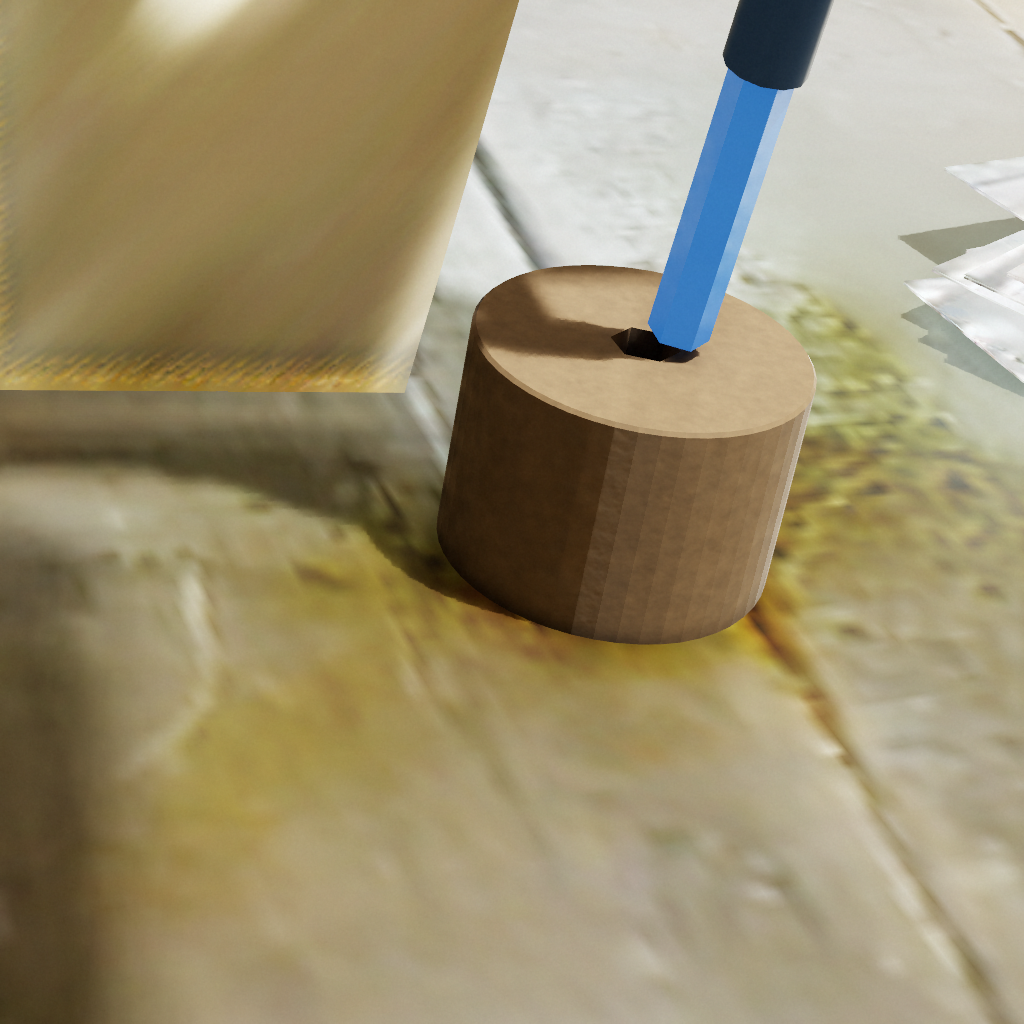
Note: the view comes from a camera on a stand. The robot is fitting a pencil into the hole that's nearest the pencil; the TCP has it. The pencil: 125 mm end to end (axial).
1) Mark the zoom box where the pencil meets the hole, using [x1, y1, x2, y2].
[540, 100, 840, 400]
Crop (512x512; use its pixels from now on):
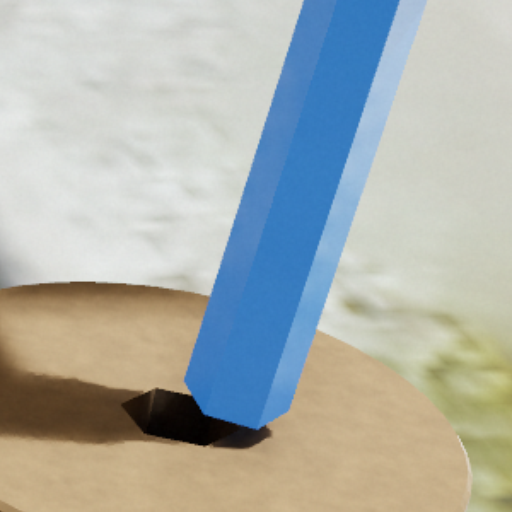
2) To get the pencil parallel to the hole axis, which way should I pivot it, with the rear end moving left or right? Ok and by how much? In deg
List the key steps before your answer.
Leading end at (236, 396)
30 mm back along its center line: (332, 102)
If it were straight, that would be at (308, 74)
The difference has a component of 28.7 px right
At about 12.26 px/mm, that's 28.7 / 12.26 = 2.3 mm
Its rear end leans asin(2.3 / 30) = 4° that way, so its leading end points left
=> Left, 4°
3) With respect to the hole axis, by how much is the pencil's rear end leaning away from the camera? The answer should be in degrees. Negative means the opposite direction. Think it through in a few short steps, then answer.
Leading end at (236, 396)
30 mm back along its center line: (332, 102)
If it were straight, that would be at (308, 74)
The difference has a component of 17.7 px towards the camera
At about 4.64 px/mm, that's 17.7 / 4.64 = 3.8 mm
Its rear end leans asin(3.8 / 30) = 7° that way, so its leading end points away from the camera
=> -7
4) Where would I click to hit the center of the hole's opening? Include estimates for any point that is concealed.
(180, 416)
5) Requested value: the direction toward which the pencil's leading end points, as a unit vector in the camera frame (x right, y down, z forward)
[-0.22, 0.75, 0.62]
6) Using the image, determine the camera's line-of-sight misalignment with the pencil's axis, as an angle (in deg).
57°
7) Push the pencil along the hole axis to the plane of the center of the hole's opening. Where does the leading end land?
(229, 424)
